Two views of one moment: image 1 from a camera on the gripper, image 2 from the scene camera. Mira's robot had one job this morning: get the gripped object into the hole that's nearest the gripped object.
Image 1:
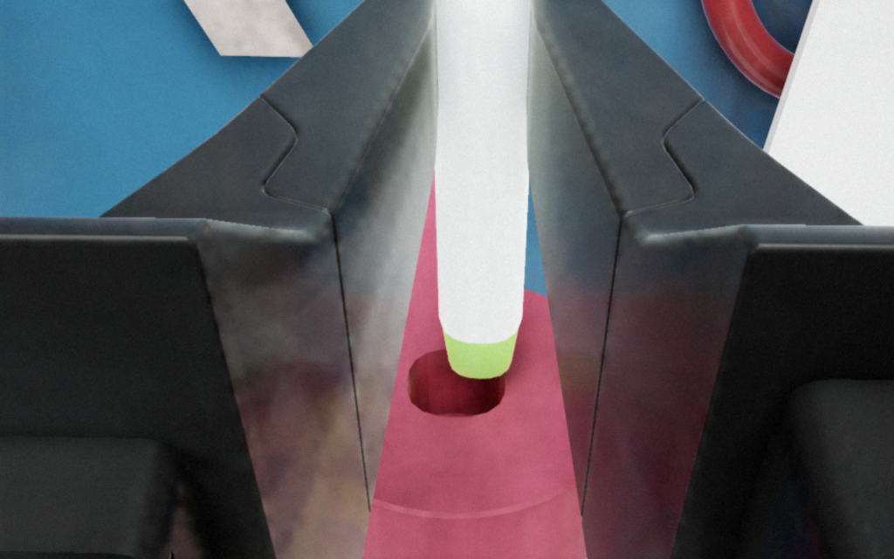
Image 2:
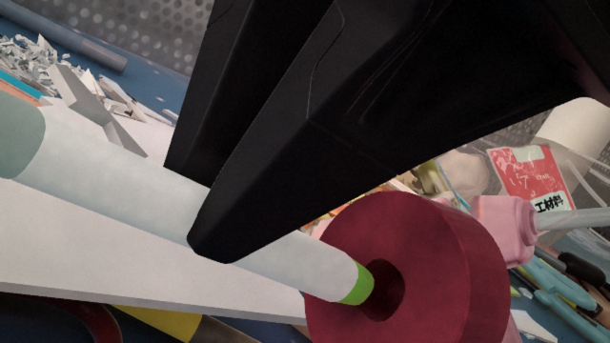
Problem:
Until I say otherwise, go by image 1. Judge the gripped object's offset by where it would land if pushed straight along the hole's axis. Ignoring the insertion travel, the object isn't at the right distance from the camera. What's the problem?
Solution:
It's too far from the camera.
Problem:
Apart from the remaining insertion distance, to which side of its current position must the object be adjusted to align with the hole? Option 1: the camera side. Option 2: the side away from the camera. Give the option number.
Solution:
1
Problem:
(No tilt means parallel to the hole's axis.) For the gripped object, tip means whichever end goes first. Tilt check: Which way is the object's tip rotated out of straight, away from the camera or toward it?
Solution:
The tip is rotated 8.7° away from the camera.
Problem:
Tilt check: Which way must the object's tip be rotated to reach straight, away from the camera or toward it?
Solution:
The tip must be rotated 8.7° toward the camera.
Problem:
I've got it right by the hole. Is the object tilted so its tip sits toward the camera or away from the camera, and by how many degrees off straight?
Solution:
Tip away from the camera, 8.7°
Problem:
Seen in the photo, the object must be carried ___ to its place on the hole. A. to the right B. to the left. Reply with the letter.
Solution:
B
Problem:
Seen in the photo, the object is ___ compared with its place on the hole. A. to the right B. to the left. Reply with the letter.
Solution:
A
